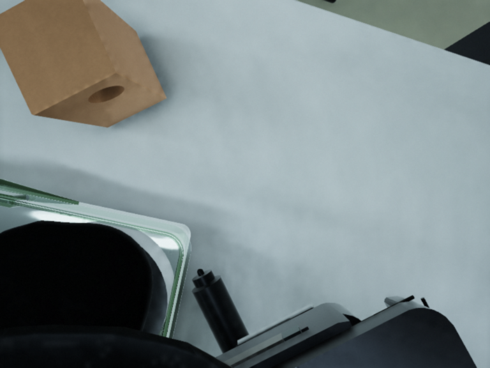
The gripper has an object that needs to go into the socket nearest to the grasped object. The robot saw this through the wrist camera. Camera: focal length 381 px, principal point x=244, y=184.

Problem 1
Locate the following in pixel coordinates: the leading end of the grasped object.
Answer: x=198, y=268

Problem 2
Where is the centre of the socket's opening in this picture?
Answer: x=106, y=94

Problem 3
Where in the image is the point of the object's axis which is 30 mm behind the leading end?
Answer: x=231, y=335

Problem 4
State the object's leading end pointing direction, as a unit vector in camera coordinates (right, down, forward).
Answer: [-0.44, -0.90, -0.02]

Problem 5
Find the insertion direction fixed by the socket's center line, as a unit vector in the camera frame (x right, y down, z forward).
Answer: [-0.42, -0.91, -0.03]

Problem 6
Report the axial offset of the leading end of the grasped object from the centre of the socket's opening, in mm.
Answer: 76 mm

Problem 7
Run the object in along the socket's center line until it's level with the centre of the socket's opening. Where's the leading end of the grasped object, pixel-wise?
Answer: x=118, y=94

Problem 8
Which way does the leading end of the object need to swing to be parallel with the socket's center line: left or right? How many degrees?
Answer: Right, 1.3°

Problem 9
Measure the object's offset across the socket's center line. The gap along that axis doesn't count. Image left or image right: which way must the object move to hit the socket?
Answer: Image left

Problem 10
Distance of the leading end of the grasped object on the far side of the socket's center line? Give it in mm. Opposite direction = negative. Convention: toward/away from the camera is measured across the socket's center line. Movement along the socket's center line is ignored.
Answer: 5

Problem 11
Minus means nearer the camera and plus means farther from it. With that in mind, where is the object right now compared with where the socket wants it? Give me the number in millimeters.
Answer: +5 mm
